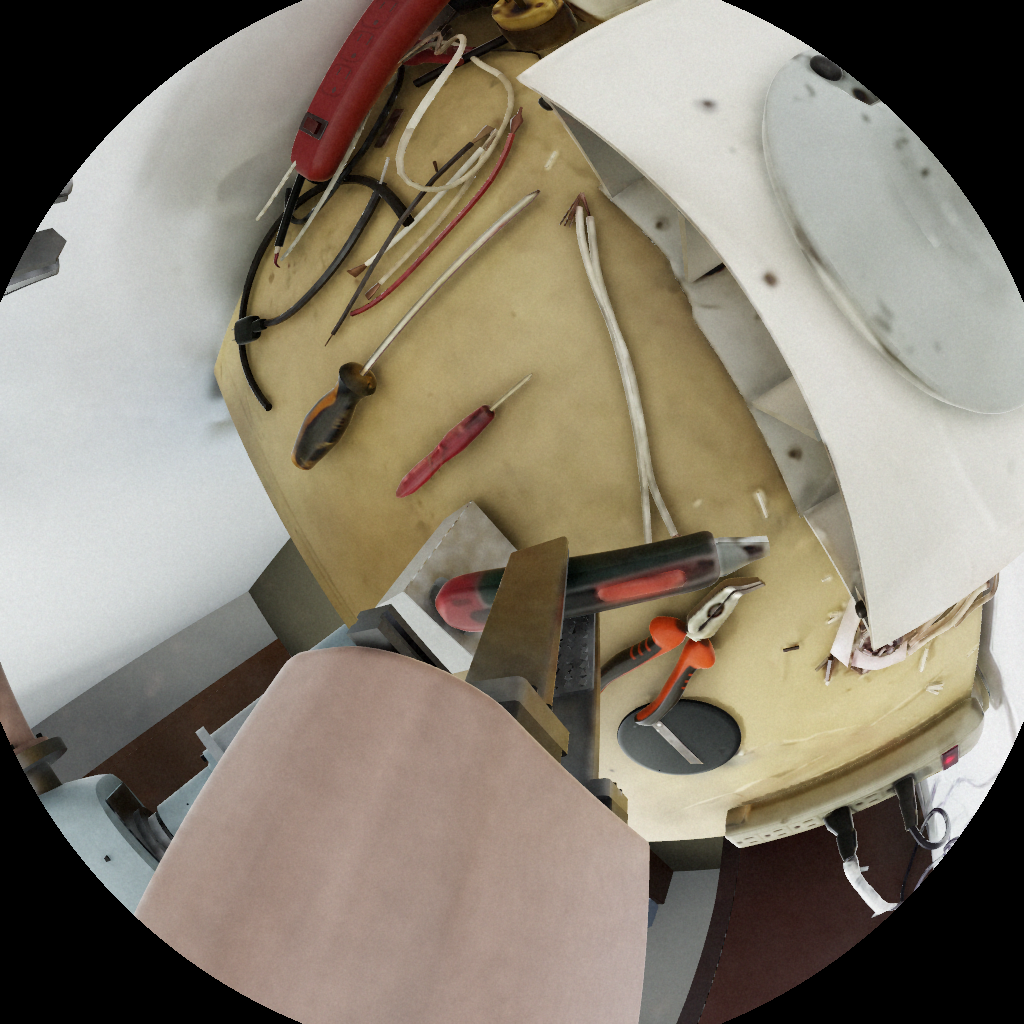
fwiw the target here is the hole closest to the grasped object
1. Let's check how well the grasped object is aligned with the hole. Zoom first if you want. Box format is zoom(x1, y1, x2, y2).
zoom(330, 390, 720, 780)
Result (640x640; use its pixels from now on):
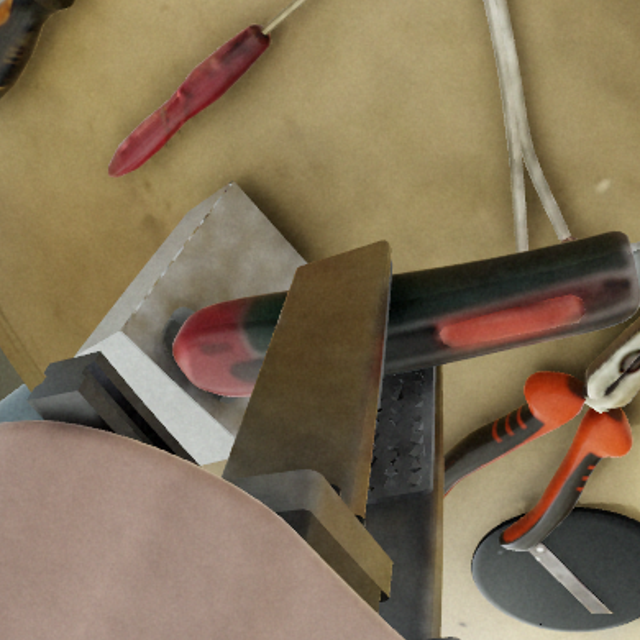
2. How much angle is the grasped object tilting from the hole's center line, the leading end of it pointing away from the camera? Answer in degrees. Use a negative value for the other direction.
-7.9
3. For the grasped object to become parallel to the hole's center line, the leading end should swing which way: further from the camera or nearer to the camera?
Further
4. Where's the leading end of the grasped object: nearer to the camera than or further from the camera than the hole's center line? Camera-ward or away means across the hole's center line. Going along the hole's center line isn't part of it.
Nearer
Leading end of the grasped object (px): (192, 356)
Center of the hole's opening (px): (206, 355)
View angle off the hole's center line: 42.7°
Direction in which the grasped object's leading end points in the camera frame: [-0.86, 0.25, 0.45]
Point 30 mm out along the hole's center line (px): (269, 326)
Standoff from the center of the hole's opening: 0.0026 m
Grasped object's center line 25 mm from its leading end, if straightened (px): (245, 331)
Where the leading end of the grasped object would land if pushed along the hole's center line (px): (187, 358)
